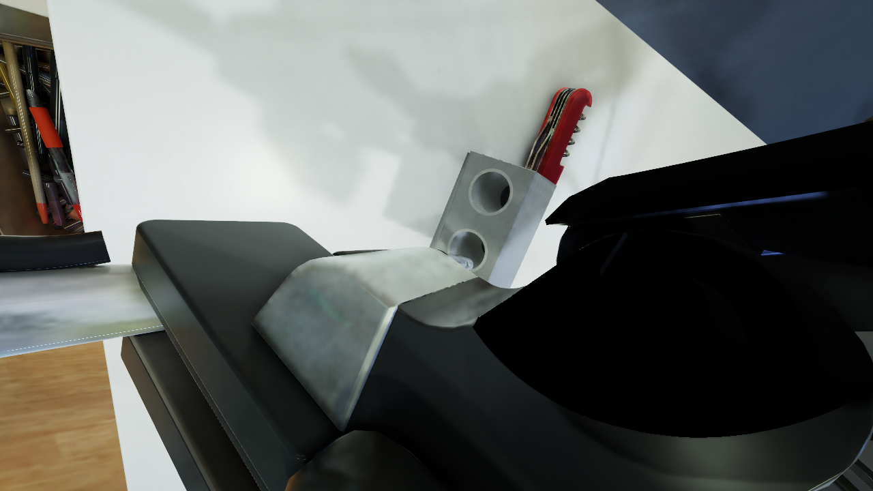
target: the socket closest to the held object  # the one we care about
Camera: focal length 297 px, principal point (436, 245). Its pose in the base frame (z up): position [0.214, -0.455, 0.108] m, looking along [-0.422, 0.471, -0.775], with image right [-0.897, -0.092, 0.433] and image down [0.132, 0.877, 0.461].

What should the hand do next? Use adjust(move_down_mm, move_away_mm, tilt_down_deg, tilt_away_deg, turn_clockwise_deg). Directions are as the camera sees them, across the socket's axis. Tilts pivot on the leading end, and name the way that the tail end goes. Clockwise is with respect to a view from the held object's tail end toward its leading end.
adjust(-5.0, -0.3, 5, -5, 0)
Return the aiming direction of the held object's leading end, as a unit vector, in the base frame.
[-0.87, 0.33, -0.37]
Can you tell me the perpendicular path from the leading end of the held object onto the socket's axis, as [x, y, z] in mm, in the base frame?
[0.1, -4.2, -2.8]
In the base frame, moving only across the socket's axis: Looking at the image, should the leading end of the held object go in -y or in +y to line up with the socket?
-y
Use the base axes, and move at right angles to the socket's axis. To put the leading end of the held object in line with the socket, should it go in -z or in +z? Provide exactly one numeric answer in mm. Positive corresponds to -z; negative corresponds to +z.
2.8
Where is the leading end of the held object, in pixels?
(468, 264)
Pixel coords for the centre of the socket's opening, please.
(466, 250)
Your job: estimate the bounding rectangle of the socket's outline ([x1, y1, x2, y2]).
[449, 231, 484, 269]
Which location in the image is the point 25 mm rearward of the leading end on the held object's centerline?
(427, 268)
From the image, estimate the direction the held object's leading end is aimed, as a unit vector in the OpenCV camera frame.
[0.59, 0.00, 0.81]
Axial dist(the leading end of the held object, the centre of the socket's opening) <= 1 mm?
yes
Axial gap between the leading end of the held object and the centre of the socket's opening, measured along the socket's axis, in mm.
0.8 mm
